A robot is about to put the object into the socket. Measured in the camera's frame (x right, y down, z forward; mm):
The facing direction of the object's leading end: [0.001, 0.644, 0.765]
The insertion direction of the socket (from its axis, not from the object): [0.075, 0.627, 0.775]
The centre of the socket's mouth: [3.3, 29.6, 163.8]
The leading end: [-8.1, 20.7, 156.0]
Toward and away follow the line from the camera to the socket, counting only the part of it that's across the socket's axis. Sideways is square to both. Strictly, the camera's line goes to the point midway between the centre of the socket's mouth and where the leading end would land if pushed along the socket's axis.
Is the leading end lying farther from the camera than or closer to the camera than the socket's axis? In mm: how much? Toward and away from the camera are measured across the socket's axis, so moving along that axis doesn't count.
Farther, 3.6 mm
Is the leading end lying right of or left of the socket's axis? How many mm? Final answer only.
Left, 10.0 mm
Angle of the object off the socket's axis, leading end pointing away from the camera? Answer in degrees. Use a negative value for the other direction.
-0.4
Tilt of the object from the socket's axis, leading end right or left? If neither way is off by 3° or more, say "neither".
Left
